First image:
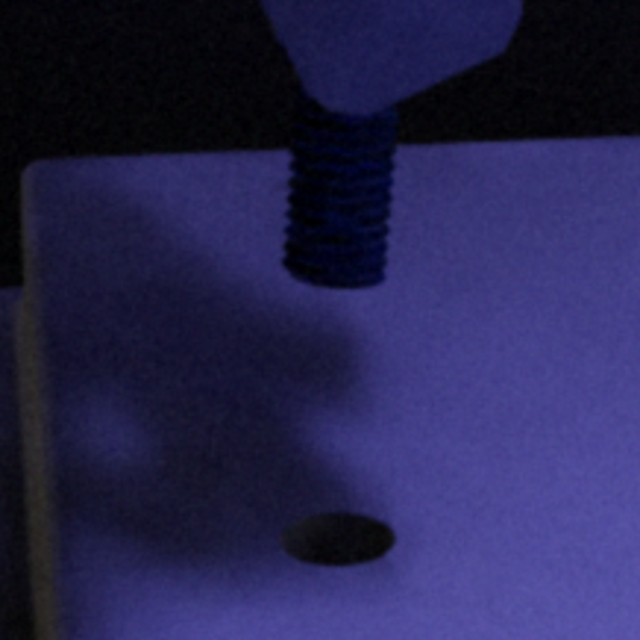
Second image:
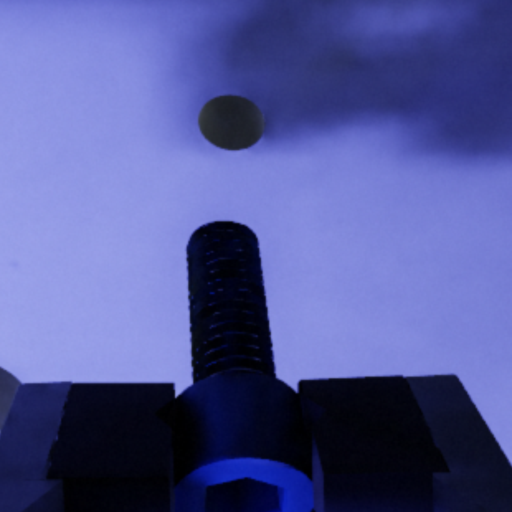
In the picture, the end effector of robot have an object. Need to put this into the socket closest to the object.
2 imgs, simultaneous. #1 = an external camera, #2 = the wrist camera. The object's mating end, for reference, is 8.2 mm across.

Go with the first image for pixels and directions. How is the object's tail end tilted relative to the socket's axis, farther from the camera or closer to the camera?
Farther

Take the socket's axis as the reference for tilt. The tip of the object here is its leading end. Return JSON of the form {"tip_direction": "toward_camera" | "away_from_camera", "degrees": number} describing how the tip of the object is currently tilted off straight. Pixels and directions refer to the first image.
{"tip_direction": "toward_camera", "degrees": 8}

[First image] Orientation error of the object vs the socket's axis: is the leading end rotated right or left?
Left

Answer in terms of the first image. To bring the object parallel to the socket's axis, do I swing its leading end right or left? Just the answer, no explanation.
Right

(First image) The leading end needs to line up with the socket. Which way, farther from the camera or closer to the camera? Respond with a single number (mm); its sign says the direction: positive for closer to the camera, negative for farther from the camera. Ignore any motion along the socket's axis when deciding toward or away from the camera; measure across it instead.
+0.6

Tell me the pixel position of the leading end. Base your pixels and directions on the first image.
(333, 274)

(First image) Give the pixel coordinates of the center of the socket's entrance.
(337, 538)

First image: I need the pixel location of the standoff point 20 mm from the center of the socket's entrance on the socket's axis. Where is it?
(333, 308)

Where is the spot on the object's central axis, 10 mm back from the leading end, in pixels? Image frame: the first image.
(343, 150)

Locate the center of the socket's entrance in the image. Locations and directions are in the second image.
(231, 123)

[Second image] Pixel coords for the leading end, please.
(222, 242)

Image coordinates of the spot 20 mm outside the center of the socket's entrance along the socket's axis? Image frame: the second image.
(218, 225)

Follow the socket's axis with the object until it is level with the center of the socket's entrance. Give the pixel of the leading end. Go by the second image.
(235, 123)

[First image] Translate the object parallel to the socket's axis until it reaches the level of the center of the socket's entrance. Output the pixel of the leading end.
(337, 534)

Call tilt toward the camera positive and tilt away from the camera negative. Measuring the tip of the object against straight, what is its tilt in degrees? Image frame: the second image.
+5°

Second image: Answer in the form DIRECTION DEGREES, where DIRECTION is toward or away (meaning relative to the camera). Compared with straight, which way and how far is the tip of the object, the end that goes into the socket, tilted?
toward 5
